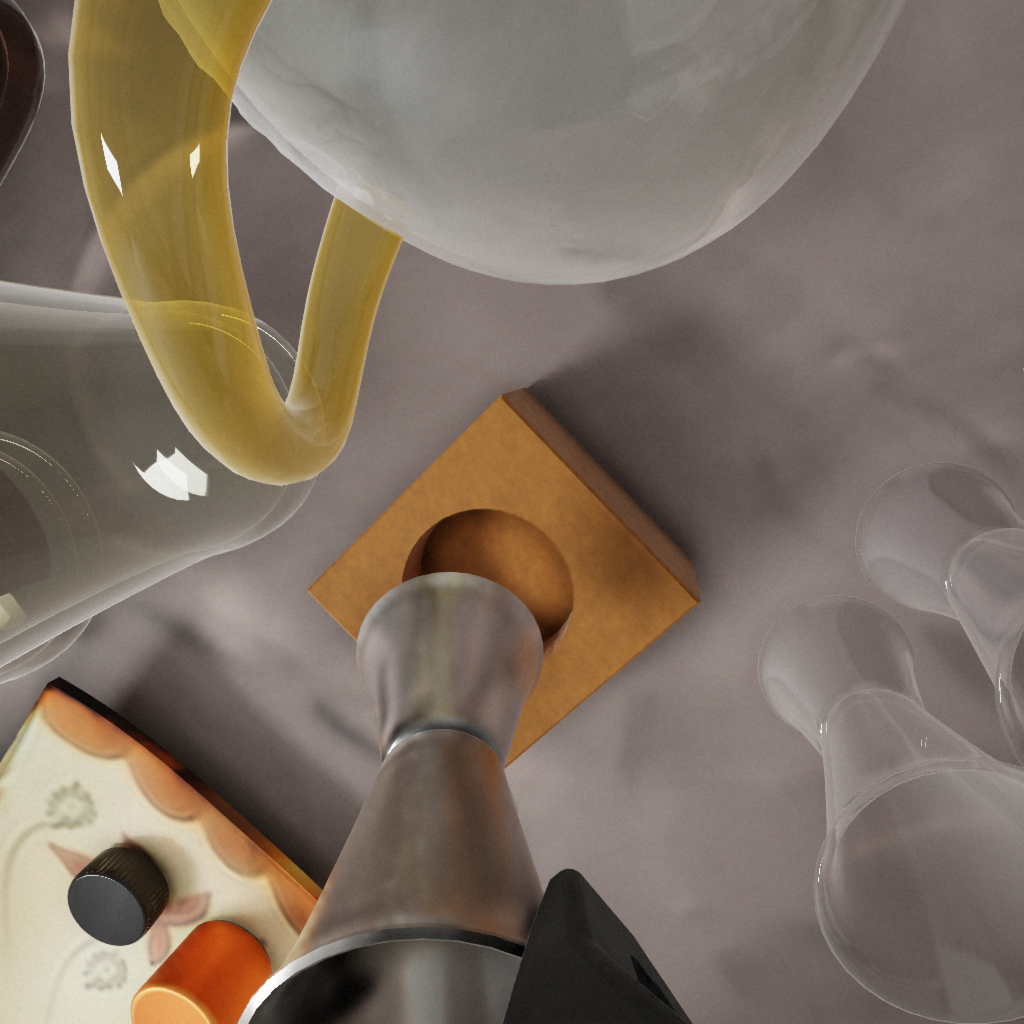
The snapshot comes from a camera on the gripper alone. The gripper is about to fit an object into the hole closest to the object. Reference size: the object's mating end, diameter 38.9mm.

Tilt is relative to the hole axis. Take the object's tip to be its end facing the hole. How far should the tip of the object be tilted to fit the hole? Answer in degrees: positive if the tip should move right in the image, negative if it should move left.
+11°
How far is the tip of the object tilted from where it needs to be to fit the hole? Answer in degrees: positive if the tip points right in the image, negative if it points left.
-11°
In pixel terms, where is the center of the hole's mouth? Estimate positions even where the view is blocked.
(486, 594)
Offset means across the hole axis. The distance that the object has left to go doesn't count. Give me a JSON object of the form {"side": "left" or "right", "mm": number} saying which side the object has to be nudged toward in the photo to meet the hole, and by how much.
{"side": "right", "mm": 1}
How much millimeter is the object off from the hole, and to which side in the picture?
1 mm to the left
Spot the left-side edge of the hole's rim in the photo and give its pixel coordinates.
(401, 591)
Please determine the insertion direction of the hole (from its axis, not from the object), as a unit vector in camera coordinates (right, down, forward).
[0.16, -0.18, 0.97]
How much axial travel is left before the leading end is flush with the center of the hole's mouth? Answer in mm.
35 mm
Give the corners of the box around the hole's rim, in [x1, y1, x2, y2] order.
[402, 509, 573, 677]
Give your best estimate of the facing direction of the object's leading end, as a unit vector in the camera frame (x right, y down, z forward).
[-0.03, -0.39, 0.92]
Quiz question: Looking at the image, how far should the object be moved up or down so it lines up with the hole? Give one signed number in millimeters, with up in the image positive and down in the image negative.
+3 mm
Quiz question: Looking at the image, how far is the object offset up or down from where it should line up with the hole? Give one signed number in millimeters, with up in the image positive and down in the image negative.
-3 mm
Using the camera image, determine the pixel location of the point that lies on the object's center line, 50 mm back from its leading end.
(439, 826)
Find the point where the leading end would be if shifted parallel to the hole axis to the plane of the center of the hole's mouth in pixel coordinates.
(482, 606)
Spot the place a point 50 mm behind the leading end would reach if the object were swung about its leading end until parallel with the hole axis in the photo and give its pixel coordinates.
(376, 765)
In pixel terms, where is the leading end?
(450, 654)
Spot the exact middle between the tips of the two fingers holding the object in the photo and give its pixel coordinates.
(455, 1004)
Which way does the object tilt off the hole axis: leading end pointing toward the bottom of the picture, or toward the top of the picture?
Up
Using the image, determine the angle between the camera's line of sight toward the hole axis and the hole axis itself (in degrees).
19 deg
